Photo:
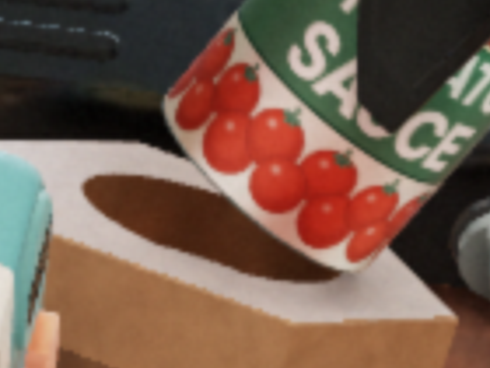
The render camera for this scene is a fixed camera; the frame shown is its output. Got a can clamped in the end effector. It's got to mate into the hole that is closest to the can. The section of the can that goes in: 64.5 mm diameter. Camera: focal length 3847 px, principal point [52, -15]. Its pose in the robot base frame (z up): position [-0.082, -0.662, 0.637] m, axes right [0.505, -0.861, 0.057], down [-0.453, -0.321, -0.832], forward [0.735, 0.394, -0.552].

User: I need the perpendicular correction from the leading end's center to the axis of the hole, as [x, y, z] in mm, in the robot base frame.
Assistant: [-0.2, 9.3, 0.5]
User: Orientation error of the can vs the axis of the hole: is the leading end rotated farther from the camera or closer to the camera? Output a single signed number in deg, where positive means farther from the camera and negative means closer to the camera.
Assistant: +4
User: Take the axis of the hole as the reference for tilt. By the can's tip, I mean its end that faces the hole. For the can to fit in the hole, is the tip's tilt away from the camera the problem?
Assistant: Yes
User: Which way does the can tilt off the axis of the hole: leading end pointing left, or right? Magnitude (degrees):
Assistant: 21° left
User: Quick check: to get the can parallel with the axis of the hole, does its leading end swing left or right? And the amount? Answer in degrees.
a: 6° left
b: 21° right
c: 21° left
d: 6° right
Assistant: b
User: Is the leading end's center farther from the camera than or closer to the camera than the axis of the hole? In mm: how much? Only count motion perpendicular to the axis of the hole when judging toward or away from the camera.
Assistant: Unclear from this view: somewhere between 13.0 mm closer and 2.0 mm farther. A closer look or another angle would help.
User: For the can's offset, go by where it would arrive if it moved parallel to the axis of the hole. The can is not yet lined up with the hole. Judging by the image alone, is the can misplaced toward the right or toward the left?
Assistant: Toward the right
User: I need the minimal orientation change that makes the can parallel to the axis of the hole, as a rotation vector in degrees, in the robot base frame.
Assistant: [-19, -4, 9]
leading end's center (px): [264, 183]
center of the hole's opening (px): [212, 227]
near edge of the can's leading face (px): [250, 220]
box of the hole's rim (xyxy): [81, 173, 342, 283]
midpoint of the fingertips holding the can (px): [403, 95]
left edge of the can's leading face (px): [162, 100]
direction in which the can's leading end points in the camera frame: [-0.61, 0.74, 0.27]
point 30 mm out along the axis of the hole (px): [249, 114]
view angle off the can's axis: 74°
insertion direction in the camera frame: [-0.30, 0.93, 0.21]
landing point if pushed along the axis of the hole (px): [245, 241]
